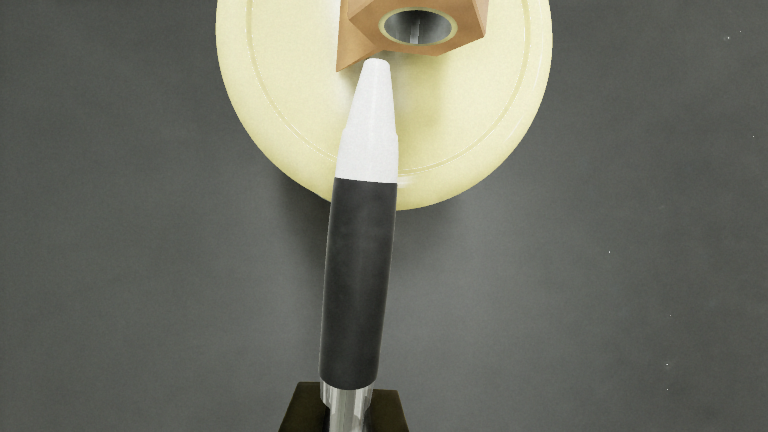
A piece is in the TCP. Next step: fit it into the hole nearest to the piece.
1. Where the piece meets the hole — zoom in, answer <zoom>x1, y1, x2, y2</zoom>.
<zoom>200, 0, 530, 330</zoom>
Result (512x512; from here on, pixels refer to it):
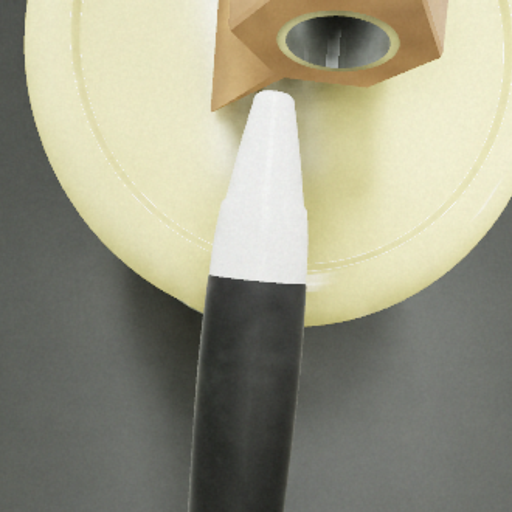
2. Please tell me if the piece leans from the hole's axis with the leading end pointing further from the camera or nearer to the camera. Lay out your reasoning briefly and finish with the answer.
If it were straight, the piece would be seen about 69° from end-on
It's seen about 74° from end-on
Its back end leans 74 - 69 = 5° further from the camera, so its leading end points nearer to the camera
Answer: Nearer
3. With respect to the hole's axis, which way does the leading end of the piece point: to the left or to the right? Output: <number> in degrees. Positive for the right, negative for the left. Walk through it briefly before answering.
Leading end at [274, 96]
30 mm back along its center line: [248, 382]
If it were straight, that would be at [252, 387]
The difference has a component of 5.6 px to the left
At about 9.27 px/mm, that's 5.6 / 9.27 = 0.6 mm
Its back end leans asin(0.6 / 30) = 1° that way, so its leading end points to the right
Answer: 1
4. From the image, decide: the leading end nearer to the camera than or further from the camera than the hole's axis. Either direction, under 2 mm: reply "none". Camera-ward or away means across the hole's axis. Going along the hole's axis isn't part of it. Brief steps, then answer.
Leading end at [274, 96], hole at [337, 44]
Gap along the axis ≈ 6.9 mm
Pushed straight in, it lands at [280, 26]
Its miss has a component of 13.1 px nearer to the camera
Scale that way ≈ 4.9 px/mm
Offset = 13.1 / 4.9 = 2.7 mm
Answer: Nearer
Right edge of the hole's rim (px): [389, 48]
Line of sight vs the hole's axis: 64°
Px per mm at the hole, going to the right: 9.4
